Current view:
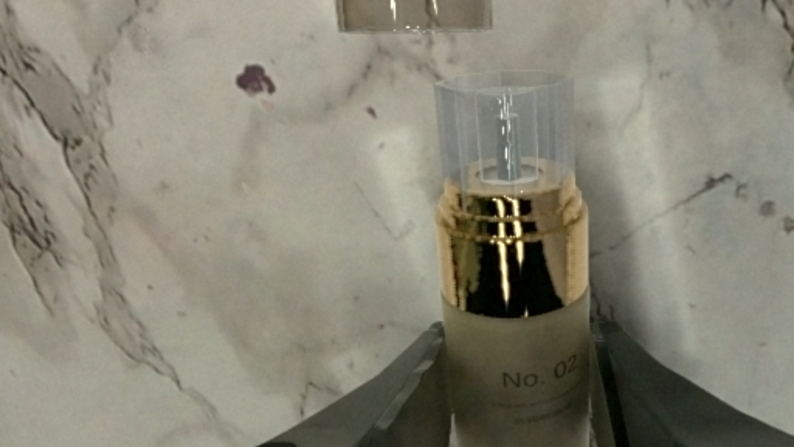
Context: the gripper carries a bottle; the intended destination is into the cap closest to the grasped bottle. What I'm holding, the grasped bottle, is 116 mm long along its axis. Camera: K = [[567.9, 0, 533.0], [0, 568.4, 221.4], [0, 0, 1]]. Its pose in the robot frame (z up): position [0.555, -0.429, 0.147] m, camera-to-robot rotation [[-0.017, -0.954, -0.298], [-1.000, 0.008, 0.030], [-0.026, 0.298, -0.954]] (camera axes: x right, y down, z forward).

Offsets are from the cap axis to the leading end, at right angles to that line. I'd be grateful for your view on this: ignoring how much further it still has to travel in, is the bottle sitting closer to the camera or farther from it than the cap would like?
closer
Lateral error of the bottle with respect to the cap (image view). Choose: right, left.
Right
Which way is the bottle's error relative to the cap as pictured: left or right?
Right
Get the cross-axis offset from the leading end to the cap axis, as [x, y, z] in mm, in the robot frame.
[0.0, 19.7, -13.6]
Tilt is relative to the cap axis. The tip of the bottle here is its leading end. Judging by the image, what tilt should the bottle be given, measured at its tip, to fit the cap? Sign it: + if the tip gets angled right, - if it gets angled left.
2°
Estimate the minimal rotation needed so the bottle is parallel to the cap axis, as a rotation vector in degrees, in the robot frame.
[0, 5, -1]
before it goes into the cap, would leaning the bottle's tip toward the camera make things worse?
yes
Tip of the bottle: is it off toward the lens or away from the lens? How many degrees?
Toward the lens, 5°
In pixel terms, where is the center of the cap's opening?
(417, 32)
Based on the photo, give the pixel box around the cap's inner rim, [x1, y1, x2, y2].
[343, 30, 488, 33]
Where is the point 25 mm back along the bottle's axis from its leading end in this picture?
(510, 197)
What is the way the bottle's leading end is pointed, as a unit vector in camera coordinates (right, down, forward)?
[-0.03, -0.92, -0.38]
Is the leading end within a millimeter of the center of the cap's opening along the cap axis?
No
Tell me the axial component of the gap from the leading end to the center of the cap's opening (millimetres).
9.5
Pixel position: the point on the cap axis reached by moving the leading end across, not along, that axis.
(420, 77)
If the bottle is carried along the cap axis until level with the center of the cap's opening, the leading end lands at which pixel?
(502, 28)
